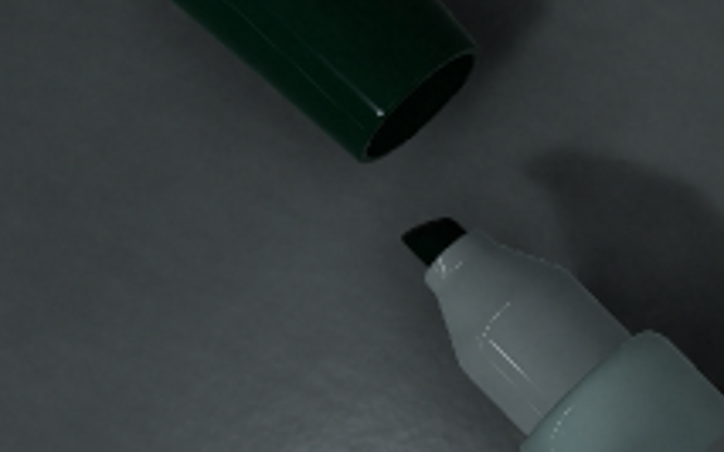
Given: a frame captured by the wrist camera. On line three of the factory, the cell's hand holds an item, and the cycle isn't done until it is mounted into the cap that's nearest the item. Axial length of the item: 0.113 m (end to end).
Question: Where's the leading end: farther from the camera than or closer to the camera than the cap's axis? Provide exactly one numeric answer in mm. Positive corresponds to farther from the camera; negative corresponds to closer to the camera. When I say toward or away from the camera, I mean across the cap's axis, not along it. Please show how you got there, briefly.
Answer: Leading end at [411, 223], cap at [421, 106]
Gap along the axis ≈ 7.6 mm
Pushed straight in, it lands at [349, 162]
Its miss has a component of 8.3 px closer to the camera
Scale that way ≈ 2.49 px/mm
Offset = 8.3 / 2.49 = 3.3 mm
=> -3.3
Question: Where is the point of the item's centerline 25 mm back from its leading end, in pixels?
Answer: [605, 422]
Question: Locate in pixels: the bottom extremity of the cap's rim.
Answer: [368, 157]
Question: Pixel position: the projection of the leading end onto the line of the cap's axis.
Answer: [480, 165]
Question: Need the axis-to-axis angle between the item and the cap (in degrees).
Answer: 5°
